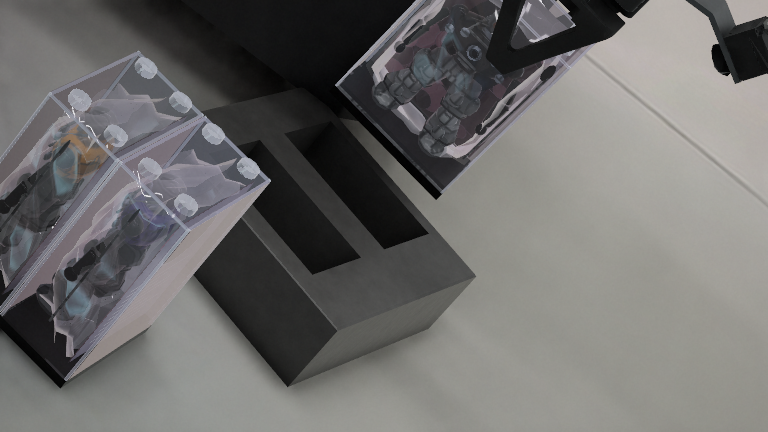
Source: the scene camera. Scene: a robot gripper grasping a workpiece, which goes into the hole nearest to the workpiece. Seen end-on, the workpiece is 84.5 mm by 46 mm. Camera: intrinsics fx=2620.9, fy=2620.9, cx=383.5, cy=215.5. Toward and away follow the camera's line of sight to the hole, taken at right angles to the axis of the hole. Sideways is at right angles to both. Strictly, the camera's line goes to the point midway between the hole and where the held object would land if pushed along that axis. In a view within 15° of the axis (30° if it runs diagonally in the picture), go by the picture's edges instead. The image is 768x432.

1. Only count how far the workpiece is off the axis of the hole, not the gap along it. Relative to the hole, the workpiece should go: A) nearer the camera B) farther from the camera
A
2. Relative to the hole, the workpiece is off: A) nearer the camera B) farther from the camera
B
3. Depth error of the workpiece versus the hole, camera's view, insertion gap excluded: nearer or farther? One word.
farther
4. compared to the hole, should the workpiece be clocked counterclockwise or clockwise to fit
clockwise
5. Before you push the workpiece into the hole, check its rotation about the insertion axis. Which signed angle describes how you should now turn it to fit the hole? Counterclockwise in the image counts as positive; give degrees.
-13.5°
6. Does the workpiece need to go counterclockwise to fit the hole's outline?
No
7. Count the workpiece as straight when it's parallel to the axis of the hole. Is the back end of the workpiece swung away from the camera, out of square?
No
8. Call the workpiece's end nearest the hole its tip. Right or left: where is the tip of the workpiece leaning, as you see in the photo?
left
